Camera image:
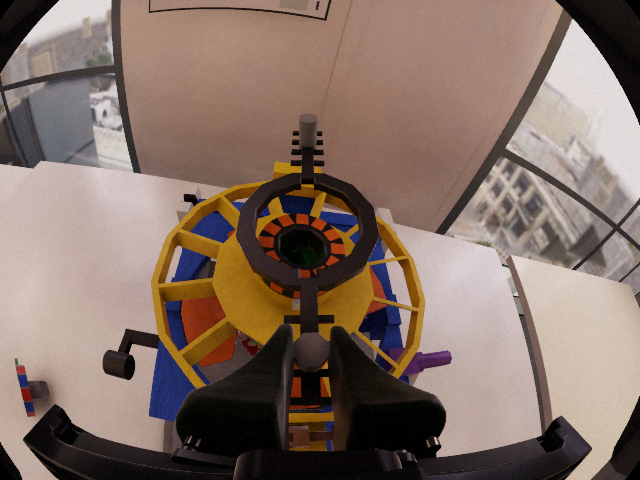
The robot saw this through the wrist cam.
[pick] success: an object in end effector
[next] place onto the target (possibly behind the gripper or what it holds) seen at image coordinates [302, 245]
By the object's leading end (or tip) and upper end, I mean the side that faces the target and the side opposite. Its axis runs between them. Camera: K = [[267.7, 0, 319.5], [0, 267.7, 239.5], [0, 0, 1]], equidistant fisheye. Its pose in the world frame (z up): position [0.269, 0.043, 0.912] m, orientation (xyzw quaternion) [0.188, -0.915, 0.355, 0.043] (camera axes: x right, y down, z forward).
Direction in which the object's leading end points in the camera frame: [-0.06, 0.55, 0.83]
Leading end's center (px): [307, 227]
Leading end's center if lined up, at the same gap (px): [307, 227]
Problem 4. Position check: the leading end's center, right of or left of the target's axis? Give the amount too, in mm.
0.1 mm right
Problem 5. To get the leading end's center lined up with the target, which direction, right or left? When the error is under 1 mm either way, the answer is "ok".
ok
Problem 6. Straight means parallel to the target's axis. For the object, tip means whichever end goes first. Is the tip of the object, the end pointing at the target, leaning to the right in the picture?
Yes
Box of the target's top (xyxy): [258, 213, 345, 284]
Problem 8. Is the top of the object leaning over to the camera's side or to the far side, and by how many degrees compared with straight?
To the camera's side, 8 degrees.
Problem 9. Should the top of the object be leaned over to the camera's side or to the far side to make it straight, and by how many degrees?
To the far side, 8 degrees.
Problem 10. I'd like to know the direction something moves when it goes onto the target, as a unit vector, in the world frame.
[0.00, 0.00, -1.00]
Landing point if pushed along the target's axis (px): [303, 245]
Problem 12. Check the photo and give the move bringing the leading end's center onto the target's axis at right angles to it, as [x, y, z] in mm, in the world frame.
[0.1, -0.2, 0.0]
